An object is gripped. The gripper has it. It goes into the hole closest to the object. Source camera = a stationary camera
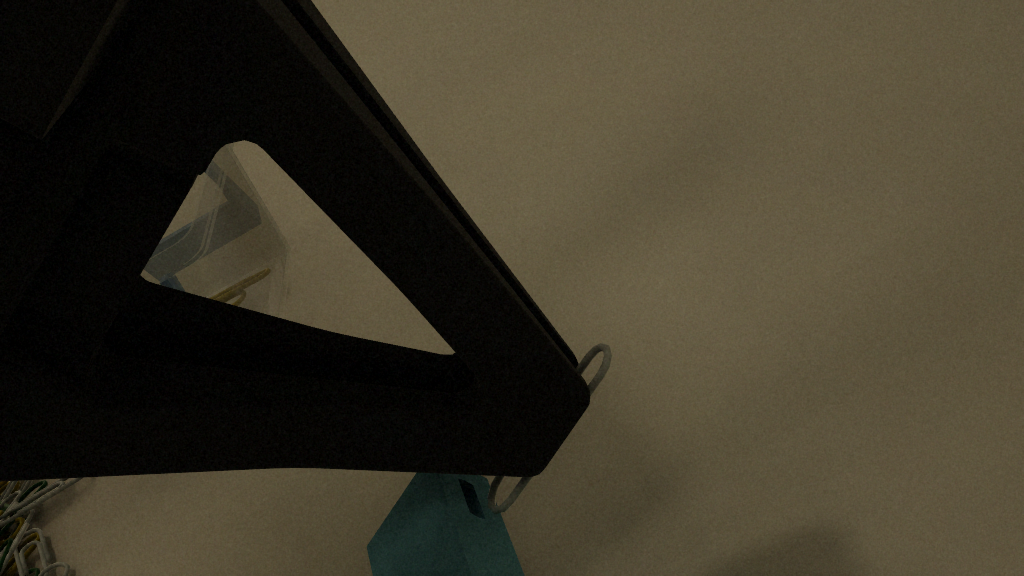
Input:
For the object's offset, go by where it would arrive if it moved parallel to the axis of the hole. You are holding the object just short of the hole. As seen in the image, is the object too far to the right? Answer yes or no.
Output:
Yes

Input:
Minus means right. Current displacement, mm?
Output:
-3.0 mm

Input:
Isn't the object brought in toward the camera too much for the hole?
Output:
Yes

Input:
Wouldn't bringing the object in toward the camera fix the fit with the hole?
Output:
No

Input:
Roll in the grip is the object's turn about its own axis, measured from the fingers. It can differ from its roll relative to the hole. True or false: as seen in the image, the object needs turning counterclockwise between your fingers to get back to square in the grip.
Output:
False

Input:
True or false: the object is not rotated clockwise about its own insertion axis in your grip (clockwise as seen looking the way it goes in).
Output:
True

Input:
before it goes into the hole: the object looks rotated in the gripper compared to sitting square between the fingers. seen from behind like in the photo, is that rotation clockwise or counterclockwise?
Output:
counterclockwise
